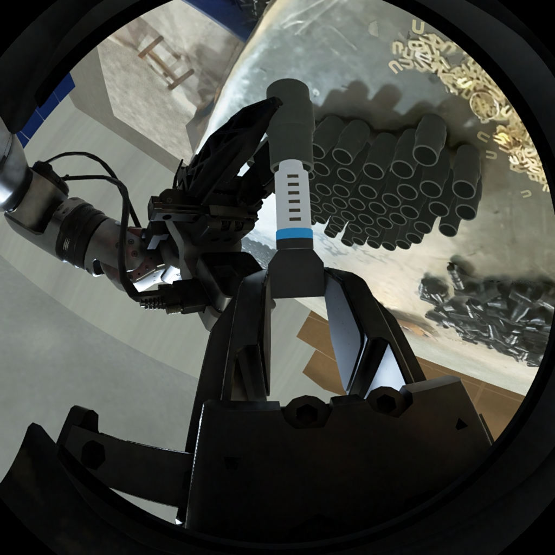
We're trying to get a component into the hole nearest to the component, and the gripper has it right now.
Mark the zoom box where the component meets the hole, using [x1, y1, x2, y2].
[200, 130, 370, 300]
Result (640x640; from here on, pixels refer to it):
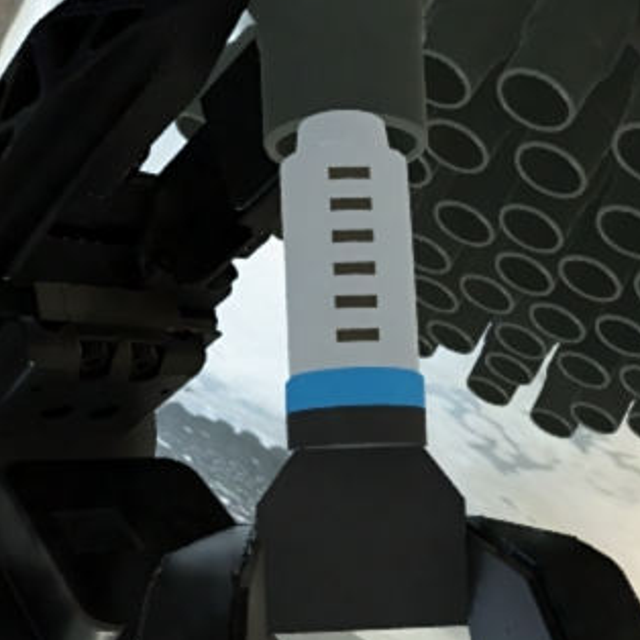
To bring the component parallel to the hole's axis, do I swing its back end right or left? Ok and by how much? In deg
0°
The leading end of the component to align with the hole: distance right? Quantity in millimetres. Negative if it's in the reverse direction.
0.5
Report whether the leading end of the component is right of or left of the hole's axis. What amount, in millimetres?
Left, 0.5 mm
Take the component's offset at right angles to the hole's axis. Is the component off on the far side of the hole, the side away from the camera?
No
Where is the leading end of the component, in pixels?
[341, 127]
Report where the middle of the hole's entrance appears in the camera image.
[346, 149]
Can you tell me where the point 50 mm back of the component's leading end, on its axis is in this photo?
[361, 556]
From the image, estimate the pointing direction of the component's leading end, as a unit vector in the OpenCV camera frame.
[-0.04, -1.00, -0.05]
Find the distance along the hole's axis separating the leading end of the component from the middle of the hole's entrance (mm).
1.3 mm
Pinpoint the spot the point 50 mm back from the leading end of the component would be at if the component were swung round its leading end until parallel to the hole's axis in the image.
[358, 556]
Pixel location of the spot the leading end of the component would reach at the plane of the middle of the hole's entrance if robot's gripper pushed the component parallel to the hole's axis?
[340, 117]
